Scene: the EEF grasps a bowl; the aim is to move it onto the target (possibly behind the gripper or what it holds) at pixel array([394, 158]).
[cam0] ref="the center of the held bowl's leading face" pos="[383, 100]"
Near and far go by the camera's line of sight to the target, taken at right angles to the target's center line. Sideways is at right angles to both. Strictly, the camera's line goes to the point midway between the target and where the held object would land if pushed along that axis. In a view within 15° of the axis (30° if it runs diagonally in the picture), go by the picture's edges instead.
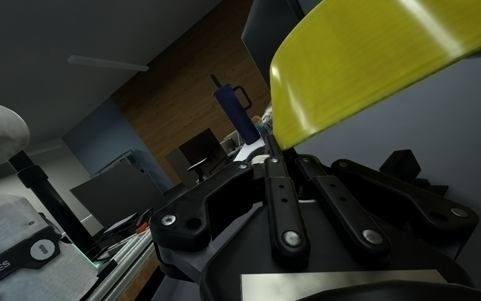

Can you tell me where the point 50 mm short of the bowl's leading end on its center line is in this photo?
[349, 42]
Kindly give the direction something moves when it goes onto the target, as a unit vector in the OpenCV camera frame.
[0.54, 0.83, 0.14]
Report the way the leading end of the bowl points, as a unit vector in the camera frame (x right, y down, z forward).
[0.46, 0.89, -0.09]
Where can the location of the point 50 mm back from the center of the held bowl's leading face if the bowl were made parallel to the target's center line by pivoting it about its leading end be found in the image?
[351, 38]
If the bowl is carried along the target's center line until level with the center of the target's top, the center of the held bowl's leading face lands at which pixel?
[415, 161]
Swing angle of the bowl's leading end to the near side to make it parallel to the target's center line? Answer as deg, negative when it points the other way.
-15
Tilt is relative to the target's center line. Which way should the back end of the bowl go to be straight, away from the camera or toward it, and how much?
Toward the camera, 15 degrees.
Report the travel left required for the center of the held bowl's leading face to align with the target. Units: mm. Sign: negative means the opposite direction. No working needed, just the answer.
12.2
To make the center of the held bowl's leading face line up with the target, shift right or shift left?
left
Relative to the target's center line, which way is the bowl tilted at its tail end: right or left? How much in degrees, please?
left, 2 degrees
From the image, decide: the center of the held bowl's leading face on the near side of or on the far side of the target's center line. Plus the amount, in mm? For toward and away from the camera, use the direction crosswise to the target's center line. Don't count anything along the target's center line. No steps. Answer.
near side, 16.7 mm
